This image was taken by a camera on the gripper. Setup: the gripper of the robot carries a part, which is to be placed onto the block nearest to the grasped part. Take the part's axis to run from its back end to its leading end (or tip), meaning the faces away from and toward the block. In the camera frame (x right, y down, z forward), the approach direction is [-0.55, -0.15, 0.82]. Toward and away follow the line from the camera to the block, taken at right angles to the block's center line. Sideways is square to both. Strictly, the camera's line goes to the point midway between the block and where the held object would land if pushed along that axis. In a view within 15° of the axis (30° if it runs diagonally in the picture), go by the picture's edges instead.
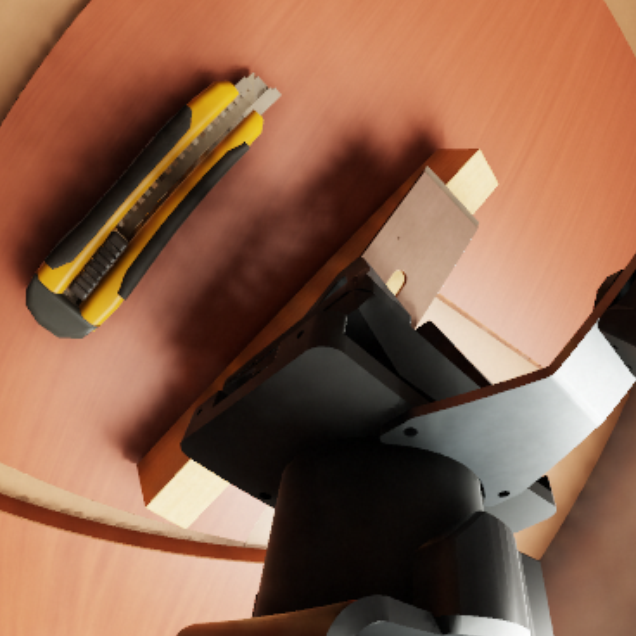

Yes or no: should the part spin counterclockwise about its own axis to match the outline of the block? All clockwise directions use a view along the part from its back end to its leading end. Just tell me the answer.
No
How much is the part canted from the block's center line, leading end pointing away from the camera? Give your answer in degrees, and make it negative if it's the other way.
11
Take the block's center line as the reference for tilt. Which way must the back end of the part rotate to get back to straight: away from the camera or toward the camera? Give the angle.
Away from the camera, 11°
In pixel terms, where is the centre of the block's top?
(336, 337)
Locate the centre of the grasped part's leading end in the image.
(363, 326)
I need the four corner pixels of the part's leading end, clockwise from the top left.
(427, 165), (479, 222), (293, 501), (214, 453)
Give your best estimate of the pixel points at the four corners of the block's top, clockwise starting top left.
(479, 147), (499, 184), (185, 530), (143, 507)
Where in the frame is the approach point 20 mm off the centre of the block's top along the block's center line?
(356, 351)
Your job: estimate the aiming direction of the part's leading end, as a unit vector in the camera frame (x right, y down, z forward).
[-0.49, 0.09, 0.86]
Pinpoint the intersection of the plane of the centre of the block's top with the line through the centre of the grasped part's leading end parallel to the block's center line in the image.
(341, 313)
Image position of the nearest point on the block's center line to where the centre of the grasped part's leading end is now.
(357, 351)
